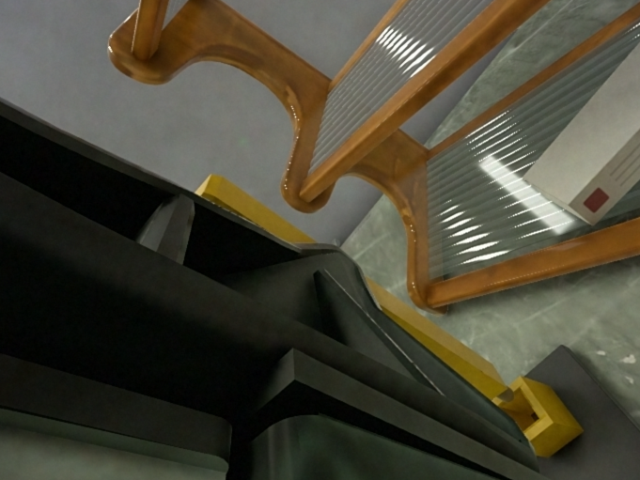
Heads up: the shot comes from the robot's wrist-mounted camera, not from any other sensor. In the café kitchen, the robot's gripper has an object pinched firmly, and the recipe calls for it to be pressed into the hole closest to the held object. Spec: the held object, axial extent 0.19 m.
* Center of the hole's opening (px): [518, 412]
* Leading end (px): [509, 396]
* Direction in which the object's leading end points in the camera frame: [0.69, 0.55, 0.47]
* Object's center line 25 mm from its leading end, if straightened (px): [480, 387]
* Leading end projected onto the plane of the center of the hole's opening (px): [512, 397]
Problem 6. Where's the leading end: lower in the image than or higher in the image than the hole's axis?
Higher
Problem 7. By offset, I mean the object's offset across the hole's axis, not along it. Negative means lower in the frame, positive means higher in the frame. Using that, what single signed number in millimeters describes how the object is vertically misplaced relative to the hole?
+6.5 mm
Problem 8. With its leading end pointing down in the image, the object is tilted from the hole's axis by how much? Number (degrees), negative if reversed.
8
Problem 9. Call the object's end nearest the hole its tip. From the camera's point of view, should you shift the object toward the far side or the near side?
The near side
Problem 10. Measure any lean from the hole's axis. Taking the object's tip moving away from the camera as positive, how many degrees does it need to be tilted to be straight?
-7°
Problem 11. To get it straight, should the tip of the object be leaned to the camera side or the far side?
Lean it 7° to the camera side.
